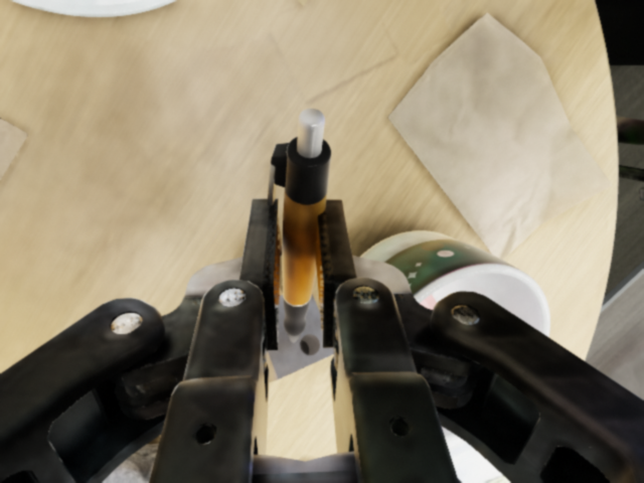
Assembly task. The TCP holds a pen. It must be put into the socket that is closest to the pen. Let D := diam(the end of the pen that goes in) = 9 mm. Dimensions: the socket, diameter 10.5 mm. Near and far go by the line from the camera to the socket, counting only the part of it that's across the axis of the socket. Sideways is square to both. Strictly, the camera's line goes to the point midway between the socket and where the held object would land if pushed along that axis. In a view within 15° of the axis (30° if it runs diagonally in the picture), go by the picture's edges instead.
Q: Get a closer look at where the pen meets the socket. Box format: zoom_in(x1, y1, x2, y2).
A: zoom_in(240, 280, 350, 390)
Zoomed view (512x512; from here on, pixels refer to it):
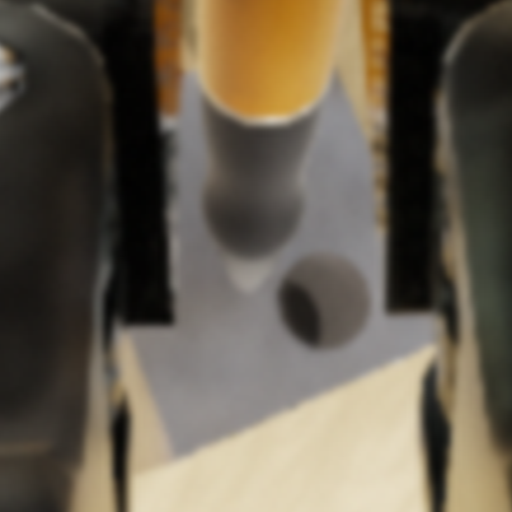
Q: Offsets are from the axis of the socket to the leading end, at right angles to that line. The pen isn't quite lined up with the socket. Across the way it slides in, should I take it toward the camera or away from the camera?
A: away
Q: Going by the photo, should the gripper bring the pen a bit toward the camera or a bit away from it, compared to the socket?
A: A bit away from the camera, 8.0 mm.
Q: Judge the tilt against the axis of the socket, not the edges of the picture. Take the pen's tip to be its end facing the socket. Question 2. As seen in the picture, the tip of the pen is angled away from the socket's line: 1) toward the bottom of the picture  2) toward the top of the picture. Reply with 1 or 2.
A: 1
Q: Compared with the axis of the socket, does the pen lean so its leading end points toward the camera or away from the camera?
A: away
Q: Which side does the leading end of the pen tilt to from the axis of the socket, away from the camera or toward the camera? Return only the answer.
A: away
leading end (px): [247, 279]
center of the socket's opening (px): [325, 300]
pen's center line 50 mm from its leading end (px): [264, 75]
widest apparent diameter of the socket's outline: 99 px
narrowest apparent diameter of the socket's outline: 91 px
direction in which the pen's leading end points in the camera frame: [-0.08, 0.54, 0.84]
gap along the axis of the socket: 4.1 mm
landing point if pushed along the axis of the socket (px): [236, 285]
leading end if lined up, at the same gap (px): [337, 294]
